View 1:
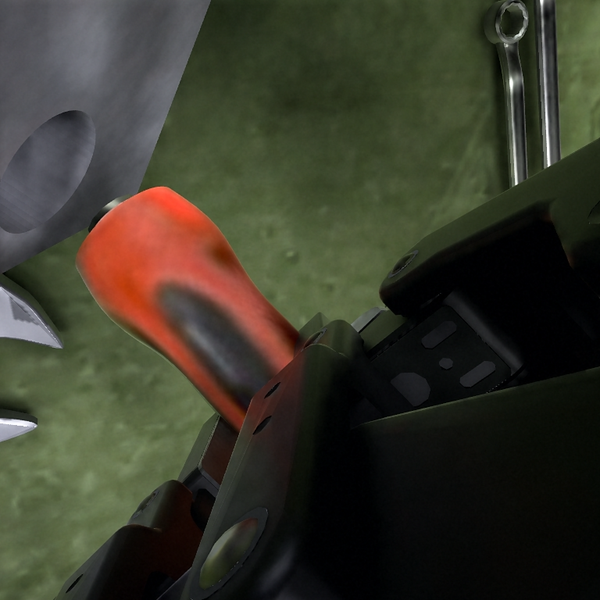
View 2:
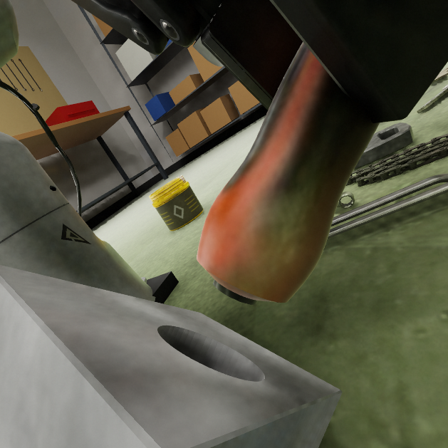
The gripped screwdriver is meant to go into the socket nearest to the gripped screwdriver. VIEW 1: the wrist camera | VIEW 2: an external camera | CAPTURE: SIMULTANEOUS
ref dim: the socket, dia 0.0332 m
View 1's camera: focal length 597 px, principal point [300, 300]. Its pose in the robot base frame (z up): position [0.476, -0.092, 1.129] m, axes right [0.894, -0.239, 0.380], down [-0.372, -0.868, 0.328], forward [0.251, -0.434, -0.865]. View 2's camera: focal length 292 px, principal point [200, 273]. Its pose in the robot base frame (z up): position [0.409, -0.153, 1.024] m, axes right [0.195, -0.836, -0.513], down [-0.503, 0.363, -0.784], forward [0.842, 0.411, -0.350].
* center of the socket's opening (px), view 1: [49, 173]
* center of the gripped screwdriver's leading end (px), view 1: [112, 215]
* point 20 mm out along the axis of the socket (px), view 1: [119, 220]
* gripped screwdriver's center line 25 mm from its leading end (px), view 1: [183, 293]
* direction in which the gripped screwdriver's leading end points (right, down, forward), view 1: [-0.68, -0.72, 0.09]
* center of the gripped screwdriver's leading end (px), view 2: [234, 292]
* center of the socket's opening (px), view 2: [210, 350]
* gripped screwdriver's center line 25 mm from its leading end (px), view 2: [274, 211]
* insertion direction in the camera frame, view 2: [-0.40, 0.92, 0.00]
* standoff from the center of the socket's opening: 18 mm
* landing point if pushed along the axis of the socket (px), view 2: [209, 349]
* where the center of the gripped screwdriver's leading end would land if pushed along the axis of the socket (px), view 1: [48, 173]

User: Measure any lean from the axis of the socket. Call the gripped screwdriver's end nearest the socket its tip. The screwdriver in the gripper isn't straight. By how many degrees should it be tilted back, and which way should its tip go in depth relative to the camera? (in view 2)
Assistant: 14°, tip toward the camera

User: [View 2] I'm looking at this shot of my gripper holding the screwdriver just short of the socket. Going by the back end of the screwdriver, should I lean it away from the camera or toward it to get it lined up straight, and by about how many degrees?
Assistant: Away from the camera, 14°

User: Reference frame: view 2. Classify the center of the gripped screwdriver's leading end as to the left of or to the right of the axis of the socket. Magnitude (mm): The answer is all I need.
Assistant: 0 mm

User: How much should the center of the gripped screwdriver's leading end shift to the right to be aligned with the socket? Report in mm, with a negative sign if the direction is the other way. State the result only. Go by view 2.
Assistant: 0

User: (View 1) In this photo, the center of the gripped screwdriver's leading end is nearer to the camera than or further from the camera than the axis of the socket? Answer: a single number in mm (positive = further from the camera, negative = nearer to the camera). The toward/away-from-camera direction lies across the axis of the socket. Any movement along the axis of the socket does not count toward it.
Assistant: 0
